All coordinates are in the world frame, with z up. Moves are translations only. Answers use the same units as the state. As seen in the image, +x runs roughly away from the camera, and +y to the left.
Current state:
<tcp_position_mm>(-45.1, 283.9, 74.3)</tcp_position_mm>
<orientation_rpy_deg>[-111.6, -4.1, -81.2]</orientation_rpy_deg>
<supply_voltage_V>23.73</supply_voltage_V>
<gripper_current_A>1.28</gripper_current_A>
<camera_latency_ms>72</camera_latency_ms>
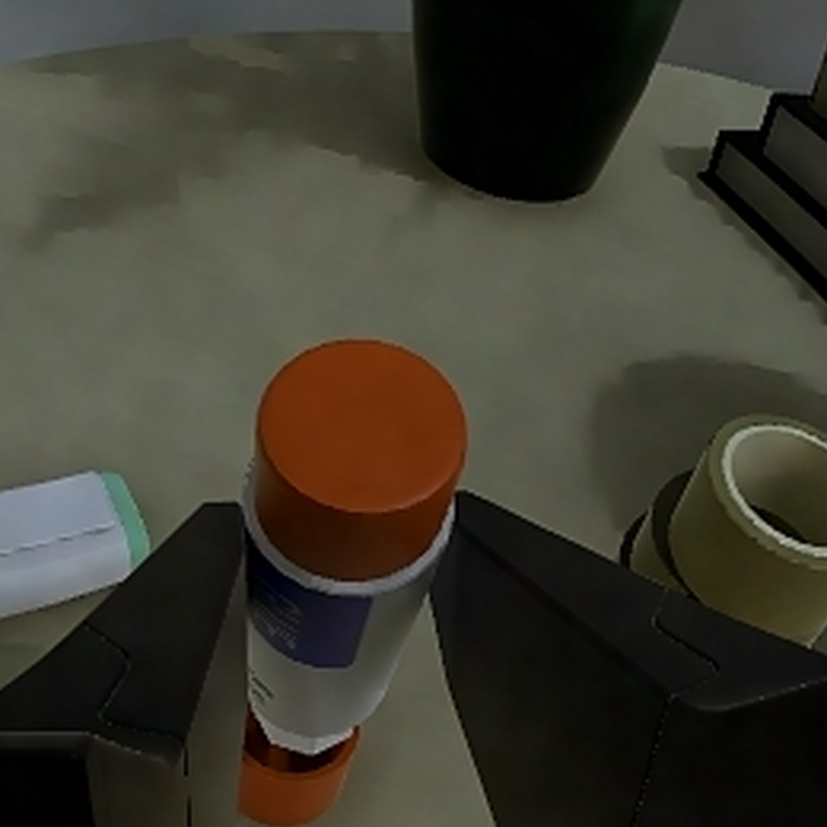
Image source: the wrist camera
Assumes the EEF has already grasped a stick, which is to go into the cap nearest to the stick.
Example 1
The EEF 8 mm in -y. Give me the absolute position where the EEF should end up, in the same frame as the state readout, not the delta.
(-45.1, 275.9, 74.3)

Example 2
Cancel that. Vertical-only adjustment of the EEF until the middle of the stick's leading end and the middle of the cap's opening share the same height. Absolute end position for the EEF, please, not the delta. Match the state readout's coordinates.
(-45.1, 283.9, 67.9)
